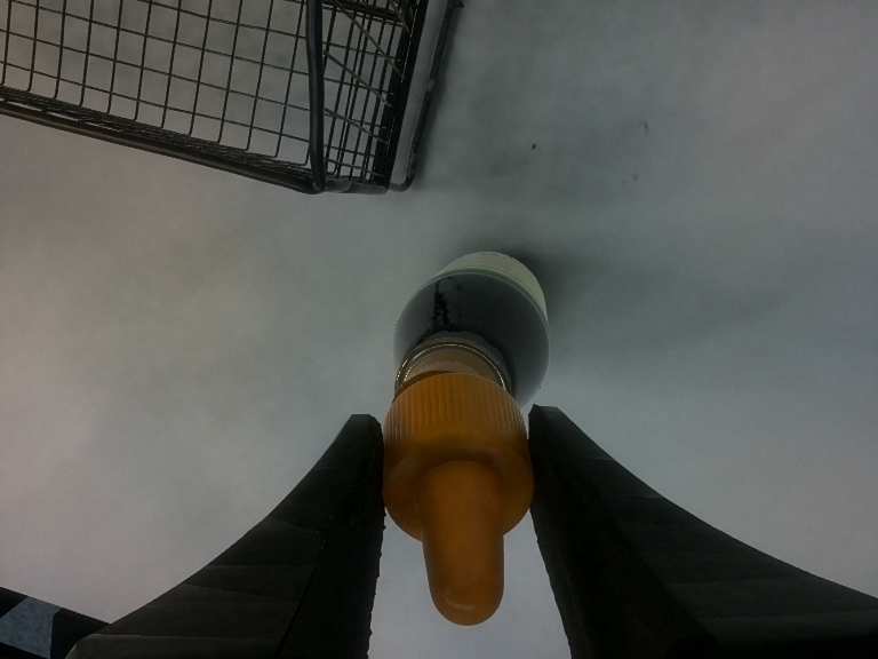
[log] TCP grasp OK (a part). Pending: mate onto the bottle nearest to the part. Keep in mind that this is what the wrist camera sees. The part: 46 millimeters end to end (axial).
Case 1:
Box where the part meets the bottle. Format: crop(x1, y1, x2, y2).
crop(230, 259, 630, 659)
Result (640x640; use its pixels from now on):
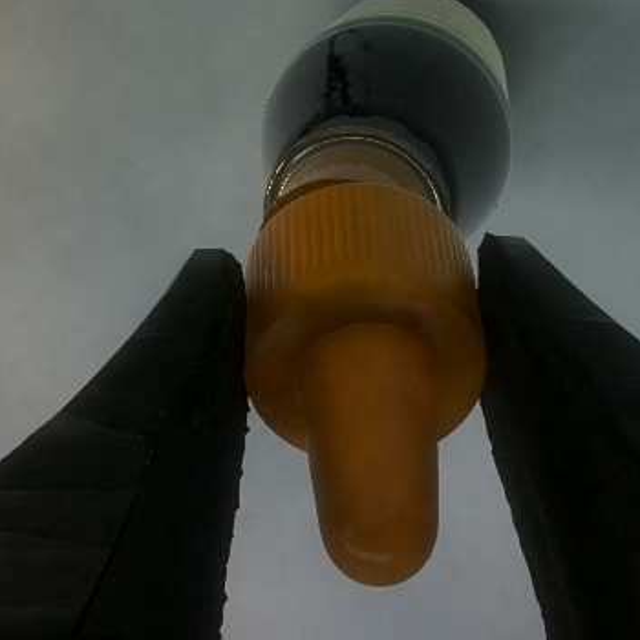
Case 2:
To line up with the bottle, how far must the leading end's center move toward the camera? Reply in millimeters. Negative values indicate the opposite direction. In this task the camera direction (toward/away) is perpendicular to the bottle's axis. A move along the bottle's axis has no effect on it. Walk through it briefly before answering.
Leading end at (358, 278), bottle at (338, 260)
Gap along the axis ≈ 7.7 mm
Pushed straight on, it lands at (364, 258)
Its miss has a component of 11.2 px toward the camera
Scale that way ≈ 6.3 px/mm
Offset = 11.2 / 6.3 = 1.8 mm
=> -1.8
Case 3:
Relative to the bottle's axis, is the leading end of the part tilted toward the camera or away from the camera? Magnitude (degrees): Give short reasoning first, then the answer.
Leading end at (358, 278)
30 mm back along its center line: (371, 440)
If it were straight, that would be at (322, 386)
The difference has a component of 38.4 px away from the camera
At about 8.2 px/mm, that's 38.4 / 8.2 = 4.7 mm
Its back end leans asin(4.7 / 30) = 9° that way, so its leading end points toward the camera
=> 9 degrees toward
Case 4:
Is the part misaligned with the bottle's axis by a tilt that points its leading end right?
no
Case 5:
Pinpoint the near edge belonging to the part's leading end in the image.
(397, 184)
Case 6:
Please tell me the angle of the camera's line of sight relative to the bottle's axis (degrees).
23
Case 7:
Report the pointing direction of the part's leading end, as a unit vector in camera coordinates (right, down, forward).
[-0.03, -0.43, 0.90]
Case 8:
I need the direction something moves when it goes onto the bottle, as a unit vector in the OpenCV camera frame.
[0.15, -0.21, 0.96]
